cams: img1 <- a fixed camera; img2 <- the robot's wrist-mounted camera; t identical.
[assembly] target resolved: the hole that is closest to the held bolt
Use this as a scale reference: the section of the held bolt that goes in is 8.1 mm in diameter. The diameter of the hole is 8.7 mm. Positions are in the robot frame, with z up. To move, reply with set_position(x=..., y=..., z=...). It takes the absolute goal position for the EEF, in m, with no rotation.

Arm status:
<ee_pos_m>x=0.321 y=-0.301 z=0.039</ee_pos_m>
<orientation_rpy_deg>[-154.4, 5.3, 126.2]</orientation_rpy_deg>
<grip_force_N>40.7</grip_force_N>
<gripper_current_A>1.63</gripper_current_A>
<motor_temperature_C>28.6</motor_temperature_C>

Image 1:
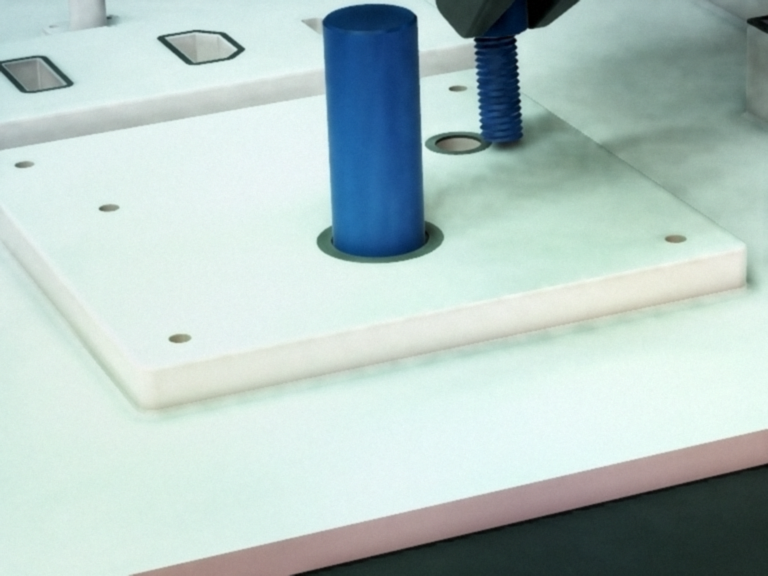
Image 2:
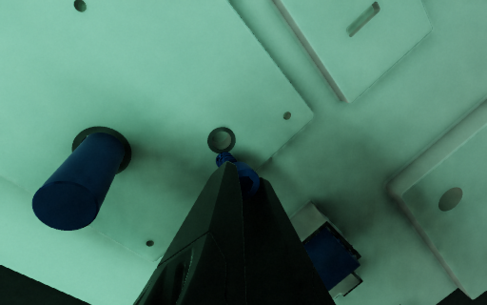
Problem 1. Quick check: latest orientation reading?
[-154.4, 5.3, 126.2]
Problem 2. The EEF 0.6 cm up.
set_position(x=0.321, y=-0.301, z=0.045)
